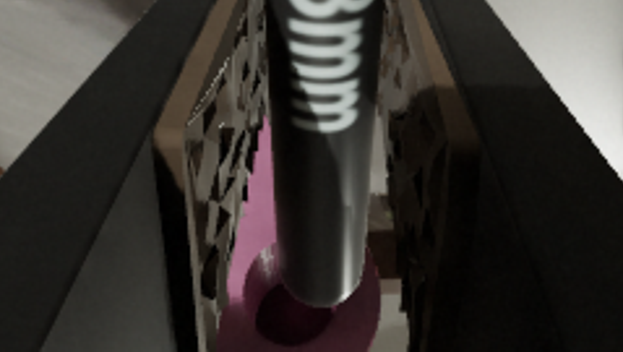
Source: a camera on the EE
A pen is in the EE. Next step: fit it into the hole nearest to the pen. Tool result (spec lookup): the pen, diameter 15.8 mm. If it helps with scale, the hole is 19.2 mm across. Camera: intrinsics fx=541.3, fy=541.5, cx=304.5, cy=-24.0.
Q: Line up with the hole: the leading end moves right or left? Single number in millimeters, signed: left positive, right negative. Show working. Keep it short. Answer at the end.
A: Leading end at [320, 268], hole at [290, 289]
Gap along the axis ≈ 12.6 mm
Pushed straight in, it lands at [319, 287]
Its miss has a component of 29.0 px right
Scale that way ≈ 4.95 px/mm
Offset = 29.0 / 4.95 = 5.9 mm
So: 5.9
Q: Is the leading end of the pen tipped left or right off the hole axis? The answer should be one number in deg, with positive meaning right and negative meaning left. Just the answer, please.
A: 0
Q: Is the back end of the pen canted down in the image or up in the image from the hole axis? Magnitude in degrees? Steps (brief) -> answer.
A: Leading end at [320, 268]
50 mm back along its center line: [323, 53]
If it were straight, that would be at [323, 139]
The difference has a component of 93.2 px up in the image
At about 6.73 px/mm, that's 93.2 / 6.73 = 13.8 mm
Its back end leans asin(13.8 / 50) = 16° that way, so its leading end points down in the image
So: 16° up
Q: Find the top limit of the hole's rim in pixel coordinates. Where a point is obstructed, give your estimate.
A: [291, 238]
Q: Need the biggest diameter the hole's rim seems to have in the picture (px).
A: 107
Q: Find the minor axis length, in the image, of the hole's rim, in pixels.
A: 95
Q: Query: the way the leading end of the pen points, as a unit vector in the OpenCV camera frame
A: [0.00, 0.87, 0.50]
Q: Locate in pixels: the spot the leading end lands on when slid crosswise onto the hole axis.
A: [288, 270]
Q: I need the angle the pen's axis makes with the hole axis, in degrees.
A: 16
